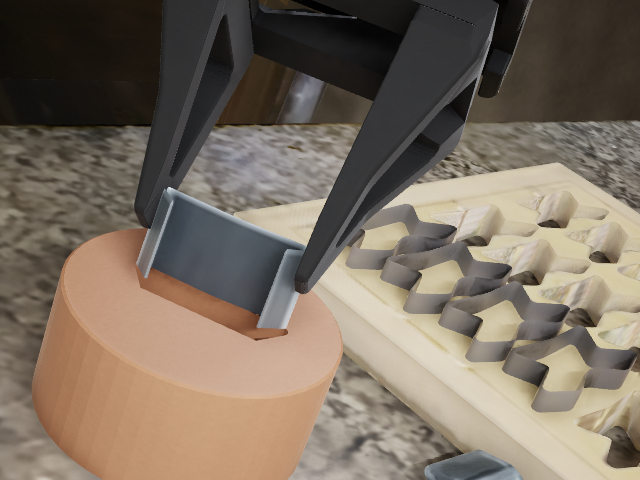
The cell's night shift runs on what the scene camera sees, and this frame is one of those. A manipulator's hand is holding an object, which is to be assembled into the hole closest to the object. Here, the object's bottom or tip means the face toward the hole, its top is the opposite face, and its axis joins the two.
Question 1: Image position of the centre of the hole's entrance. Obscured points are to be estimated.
(206, 304)
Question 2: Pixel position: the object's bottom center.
(207, 297)
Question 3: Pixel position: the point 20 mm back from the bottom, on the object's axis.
(230, 233)
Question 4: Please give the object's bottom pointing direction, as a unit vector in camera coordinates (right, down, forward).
[-0.35, 0.90, 0.25]
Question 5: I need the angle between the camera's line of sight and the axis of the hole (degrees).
59.1°
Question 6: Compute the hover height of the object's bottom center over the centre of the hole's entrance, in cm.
0.31 cm
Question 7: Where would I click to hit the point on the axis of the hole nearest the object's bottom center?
(209, 295)
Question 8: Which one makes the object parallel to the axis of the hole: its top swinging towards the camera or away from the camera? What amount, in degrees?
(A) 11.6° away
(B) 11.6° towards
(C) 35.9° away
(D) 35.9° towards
B
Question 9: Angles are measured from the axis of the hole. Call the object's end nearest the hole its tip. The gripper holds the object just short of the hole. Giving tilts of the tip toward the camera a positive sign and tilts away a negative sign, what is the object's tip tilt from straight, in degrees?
+11.6°
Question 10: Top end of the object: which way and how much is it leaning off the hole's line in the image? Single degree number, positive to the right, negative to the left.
1.5°
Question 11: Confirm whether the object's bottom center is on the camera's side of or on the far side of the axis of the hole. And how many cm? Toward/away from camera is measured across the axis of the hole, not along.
camera's side, 0.17 cm
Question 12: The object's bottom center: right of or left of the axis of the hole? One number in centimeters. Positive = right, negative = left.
-0.04
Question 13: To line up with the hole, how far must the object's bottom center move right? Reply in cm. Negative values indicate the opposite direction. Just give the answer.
0.04
